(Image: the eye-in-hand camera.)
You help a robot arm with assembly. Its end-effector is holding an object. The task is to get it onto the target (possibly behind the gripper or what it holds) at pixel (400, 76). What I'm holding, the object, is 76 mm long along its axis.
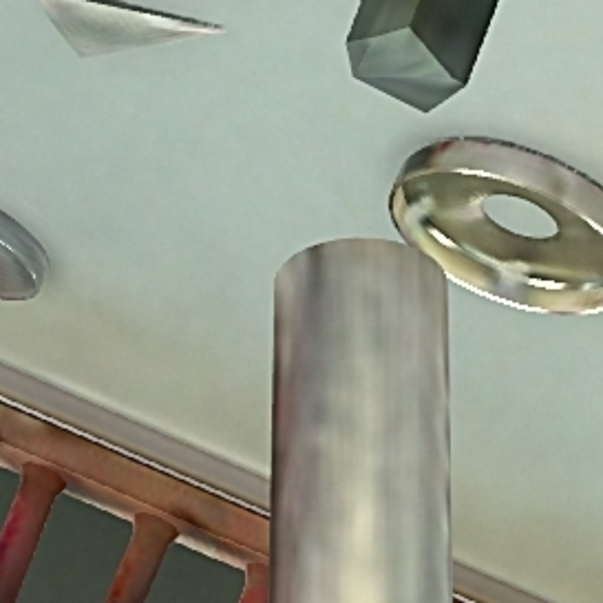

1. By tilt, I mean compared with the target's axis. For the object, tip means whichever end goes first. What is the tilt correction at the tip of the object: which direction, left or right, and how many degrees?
Right, 19°

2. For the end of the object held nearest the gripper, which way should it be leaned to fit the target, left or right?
left

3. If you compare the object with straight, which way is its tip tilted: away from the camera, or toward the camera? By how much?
Away from the camera, 11 degrees

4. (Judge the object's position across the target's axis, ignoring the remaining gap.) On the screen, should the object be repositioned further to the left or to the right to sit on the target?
It should be repositioned further to the left.

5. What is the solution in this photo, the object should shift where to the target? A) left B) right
A

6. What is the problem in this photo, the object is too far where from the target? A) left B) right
B

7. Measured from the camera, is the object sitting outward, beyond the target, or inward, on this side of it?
Outward
